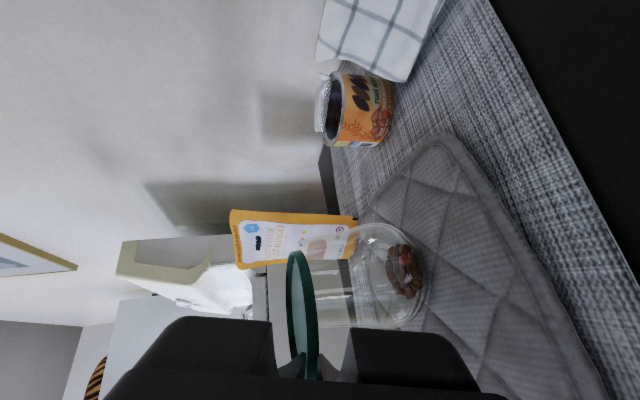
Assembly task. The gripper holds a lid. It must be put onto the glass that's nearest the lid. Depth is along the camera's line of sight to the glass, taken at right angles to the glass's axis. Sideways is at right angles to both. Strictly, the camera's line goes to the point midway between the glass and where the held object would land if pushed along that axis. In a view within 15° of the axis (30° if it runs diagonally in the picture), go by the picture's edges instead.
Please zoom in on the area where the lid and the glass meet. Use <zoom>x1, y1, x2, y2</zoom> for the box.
<zoom>200, 140, 460, 400</zoom>
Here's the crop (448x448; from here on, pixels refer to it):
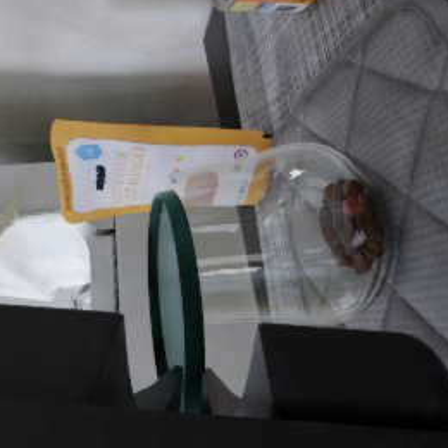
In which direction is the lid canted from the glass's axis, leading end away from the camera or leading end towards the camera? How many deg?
Away, 1 degree
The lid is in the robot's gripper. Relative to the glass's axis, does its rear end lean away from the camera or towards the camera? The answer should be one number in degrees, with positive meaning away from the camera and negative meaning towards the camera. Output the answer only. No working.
-1
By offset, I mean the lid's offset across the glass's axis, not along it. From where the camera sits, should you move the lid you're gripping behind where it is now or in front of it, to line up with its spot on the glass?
Behind
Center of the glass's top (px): (174, 244)
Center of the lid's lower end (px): (176, 296)
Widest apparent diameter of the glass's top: 154 px
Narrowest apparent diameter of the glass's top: 25 px
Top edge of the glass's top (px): (167, 173)
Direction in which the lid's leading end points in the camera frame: [0.96, -0.01, 0.27]
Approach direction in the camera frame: [0.96, -0.03, 0.27]
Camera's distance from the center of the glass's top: 20.8 cm
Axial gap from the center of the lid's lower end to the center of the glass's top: 4.0 mm
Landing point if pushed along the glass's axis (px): (185, 295)
